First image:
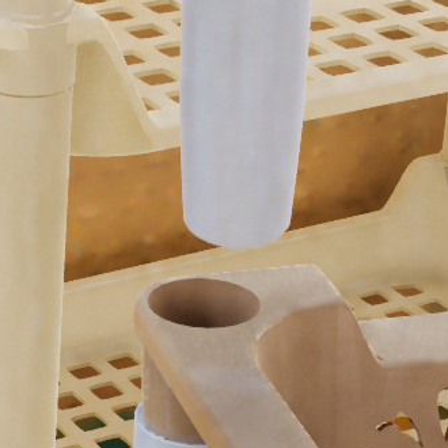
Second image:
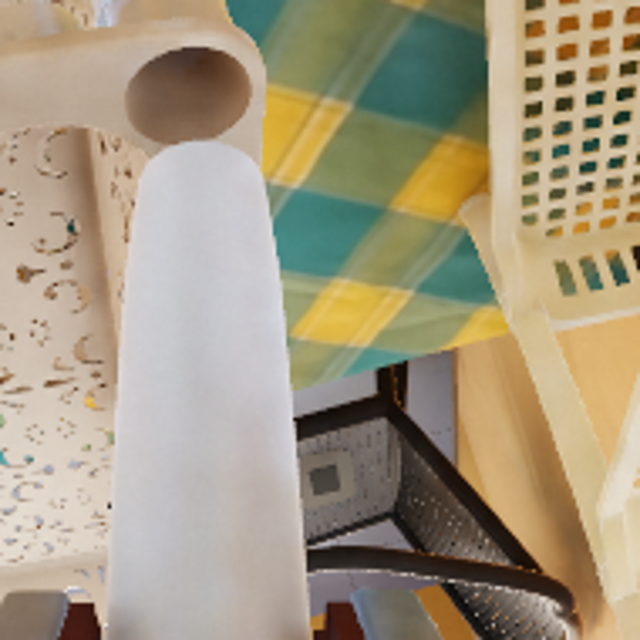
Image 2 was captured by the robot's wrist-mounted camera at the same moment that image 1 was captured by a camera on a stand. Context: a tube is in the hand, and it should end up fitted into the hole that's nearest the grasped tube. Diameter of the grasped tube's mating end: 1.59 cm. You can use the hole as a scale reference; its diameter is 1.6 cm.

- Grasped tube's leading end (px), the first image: (236, 219)
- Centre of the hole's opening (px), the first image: (204, 303)
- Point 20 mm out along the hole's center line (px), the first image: (212, 175)
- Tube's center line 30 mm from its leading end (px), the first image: (244, 31)
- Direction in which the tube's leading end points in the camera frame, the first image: [0.03, 0.80, 0.60]
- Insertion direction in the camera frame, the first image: [-0.02, 0.89, 0.45]
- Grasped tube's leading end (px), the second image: (201, 187)
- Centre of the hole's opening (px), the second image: (188, 97)
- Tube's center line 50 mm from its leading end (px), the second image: (206, 555)
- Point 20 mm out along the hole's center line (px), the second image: (215, 203)
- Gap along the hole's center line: 13.2 mm
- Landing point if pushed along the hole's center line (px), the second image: (184, 120)
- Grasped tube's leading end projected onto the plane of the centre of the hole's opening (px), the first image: (230, 302)
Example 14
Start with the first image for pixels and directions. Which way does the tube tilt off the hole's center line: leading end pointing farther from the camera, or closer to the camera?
Farther
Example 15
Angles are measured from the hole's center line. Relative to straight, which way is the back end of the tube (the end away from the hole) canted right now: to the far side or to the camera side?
Camera side
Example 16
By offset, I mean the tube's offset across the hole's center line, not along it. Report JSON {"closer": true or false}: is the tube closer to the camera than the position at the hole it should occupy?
{"closer": false}
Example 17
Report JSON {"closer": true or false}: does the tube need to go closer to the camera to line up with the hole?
{"closer": true}
